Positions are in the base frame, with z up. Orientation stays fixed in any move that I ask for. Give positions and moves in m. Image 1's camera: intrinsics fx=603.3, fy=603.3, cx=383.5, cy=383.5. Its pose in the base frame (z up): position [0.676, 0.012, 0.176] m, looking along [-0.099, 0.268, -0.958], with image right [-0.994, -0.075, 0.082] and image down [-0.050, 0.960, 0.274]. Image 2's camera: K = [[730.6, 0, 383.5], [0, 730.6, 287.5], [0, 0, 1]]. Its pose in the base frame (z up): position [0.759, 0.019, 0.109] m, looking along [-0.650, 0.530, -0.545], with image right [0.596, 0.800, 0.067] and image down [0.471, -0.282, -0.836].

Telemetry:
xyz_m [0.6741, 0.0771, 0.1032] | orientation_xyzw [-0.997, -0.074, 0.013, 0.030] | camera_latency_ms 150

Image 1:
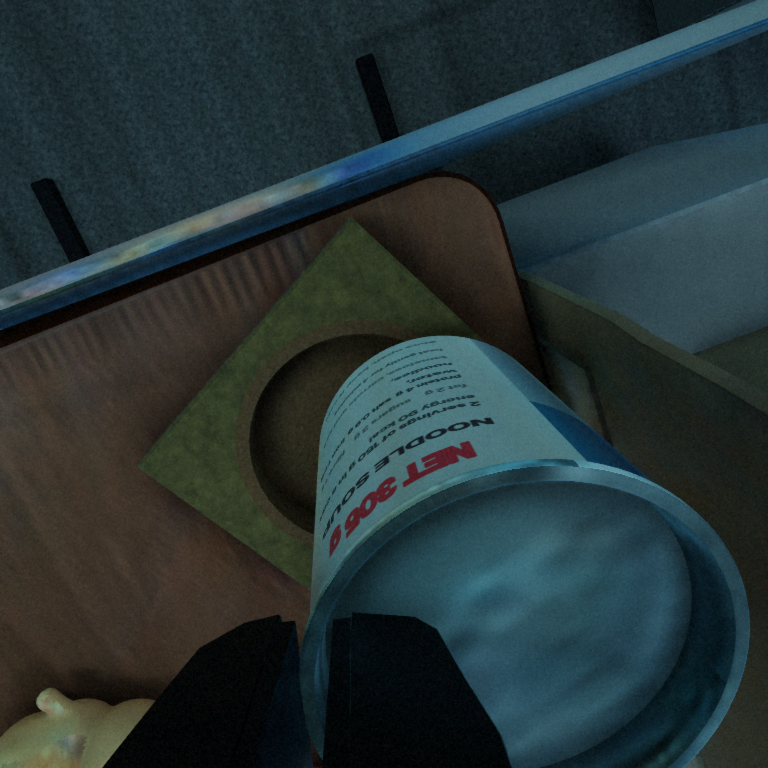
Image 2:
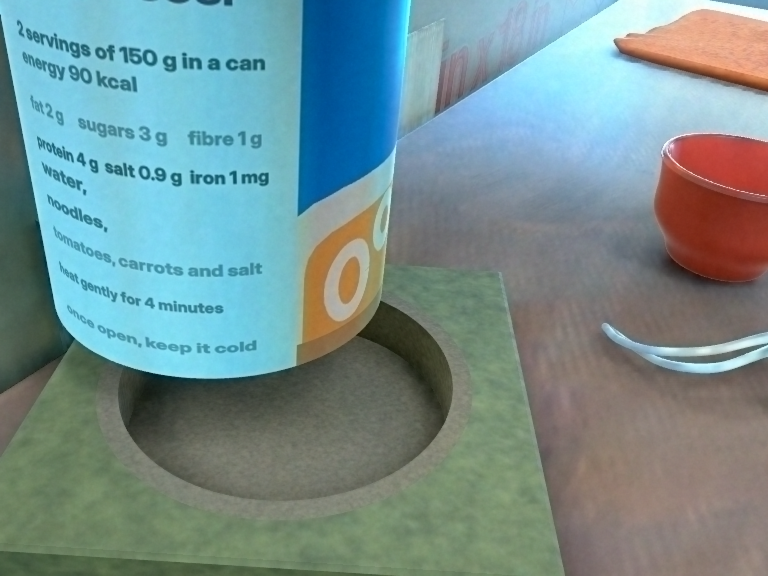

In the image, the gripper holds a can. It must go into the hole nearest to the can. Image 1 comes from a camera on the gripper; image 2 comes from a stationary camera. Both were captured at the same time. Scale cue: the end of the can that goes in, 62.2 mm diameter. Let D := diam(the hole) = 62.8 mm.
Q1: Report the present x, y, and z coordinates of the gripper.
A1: [0.6741, 0.0771, 0.1032]
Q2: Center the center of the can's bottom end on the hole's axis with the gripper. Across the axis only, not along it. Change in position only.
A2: [0.0189, 0.0036, 0.0000]
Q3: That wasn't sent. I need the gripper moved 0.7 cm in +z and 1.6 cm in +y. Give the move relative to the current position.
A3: [0.0000, 0.0160, 0.0070]
